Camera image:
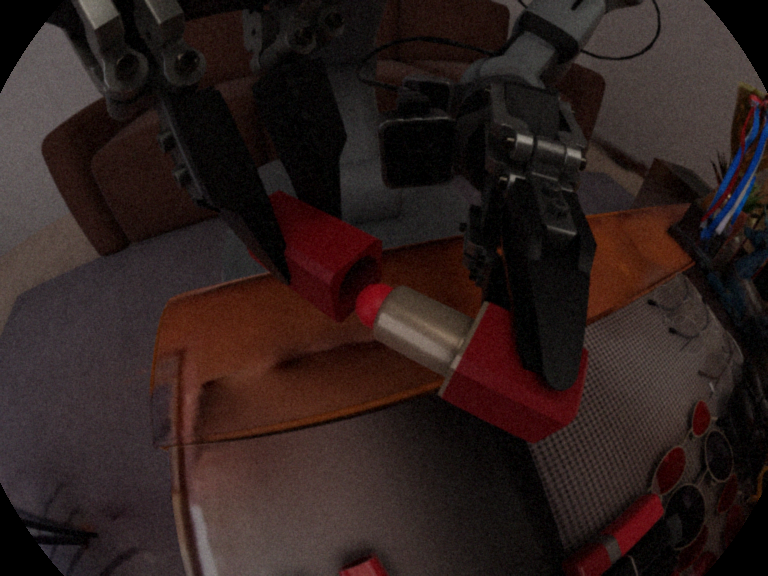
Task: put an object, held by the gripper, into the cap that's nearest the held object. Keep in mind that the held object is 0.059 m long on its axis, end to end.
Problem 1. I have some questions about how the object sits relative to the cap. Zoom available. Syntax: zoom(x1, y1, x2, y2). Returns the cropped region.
zoom(270, 220, 500, 450)
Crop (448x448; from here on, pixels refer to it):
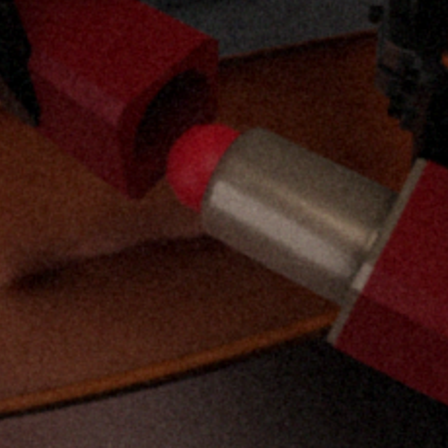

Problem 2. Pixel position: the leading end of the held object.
[176, 150]

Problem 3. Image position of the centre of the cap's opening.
[173, 121]

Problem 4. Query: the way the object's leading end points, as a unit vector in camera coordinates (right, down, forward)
[-0.84, -0.41, 0.35]

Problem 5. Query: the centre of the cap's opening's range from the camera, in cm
8.2 cm

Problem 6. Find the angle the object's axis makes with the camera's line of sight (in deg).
66

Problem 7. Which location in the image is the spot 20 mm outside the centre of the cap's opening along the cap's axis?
[290, 193]

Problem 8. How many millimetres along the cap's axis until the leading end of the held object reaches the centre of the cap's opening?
3.7 mm

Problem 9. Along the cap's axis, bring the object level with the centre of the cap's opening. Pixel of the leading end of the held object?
[156, 137]

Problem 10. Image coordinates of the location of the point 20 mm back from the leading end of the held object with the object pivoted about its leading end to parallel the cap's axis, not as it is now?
[298, 228]

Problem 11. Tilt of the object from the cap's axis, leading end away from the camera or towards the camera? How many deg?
2° towards

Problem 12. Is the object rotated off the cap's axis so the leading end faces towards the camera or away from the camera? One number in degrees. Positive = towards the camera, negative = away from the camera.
2

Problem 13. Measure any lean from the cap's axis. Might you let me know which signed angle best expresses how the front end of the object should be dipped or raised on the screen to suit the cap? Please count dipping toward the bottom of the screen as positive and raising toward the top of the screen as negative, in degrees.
-5°

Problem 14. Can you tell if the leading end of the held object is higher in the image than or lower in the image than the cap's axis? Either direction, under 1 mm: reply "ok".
Lower

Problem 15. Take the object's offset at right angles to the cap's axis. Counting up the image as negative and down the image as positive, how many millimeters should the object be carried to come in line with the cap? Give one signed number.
-3.2 mm

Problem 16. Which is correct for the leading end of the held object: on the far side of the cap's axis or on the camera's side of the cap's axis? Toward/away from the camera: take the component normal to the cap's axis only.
Camera's side

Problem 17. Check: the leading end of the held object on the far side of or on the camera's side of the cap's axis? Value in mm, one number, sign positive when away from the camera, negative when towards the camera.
-1.7
